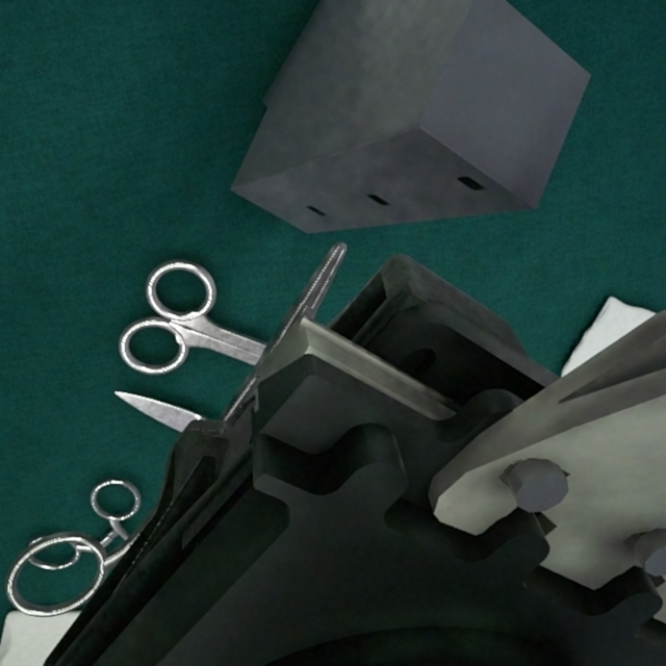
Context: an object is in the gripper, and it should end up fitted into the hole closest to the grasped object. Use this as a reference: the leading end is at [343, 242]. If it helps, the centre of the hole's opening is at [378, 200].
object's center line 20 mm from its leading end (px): [305, 305]
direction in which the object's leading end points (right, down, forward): [0.51, -0.86, -0.03]
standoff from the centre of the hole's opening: 13.4 mm
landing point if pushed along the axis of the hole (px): [362, 199]
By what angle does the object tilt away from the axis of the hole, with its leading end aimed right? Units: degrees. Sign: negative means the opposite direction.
7
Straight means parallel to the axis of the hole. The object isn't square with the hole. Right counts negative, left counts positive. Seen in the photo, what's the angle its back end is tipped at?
7°
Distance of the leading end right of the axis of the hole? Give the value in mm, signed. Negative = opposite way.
-4.0
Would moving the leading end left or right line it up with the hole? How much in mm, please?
right, 4.0 mm
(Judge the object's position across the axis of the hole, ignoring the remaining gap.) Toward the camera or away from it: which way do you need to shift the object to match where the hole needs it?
Toward
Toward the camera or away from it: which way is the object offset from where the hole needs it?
Away
